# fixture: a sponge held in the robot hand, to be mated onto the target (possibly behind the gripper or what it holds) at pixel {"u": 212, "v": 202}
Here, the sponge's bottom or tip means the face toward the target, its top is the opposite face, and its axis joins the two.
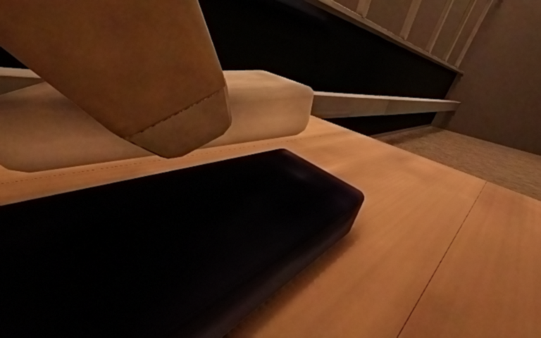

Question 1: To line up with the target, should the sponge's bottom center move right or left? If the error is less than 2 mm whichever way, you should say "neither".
Right
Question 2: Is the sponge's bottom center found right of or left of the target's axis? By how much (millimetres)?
Left, 8.9 mm
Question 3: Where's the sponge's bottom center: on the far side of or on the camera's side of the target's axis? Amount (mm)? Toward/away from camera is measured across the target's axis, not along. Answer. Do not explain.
Far side, 36.9 mm
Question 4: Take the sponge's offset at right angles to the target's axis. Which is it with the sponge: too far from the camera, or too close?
Too far from the camera, 36.9 mm.
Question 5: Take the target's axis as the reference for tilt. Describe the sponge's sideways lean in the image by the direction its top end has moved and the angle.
Left, 8.3°
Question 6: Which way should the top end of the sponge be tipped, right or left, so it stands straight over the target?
It should be tipped right.
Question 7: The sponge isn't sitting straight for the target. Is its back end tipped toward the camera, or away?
Toward
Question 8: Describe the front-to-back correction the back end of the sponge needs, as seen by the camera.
Leaning away from the camera
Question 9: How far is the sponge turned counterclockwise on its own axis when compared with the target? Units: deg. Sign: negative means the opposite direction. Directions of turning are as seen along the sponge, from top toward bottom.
-19.9
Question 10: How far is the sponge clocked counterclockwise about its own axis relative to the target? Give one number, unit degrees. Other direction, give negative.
-19.9
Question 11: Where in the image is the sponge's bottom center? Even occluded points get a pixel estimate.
(187, 127)
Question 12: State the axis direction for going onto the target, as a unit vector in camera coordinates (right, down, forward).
[-0.15, 0.87, 0.46]
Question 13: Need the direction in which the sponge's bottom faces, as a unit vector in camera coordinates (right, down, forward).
[-0.02, 0.85, 0.53]
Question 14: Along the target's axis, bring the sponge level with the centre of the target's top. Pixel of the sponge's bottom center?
(188, 157)
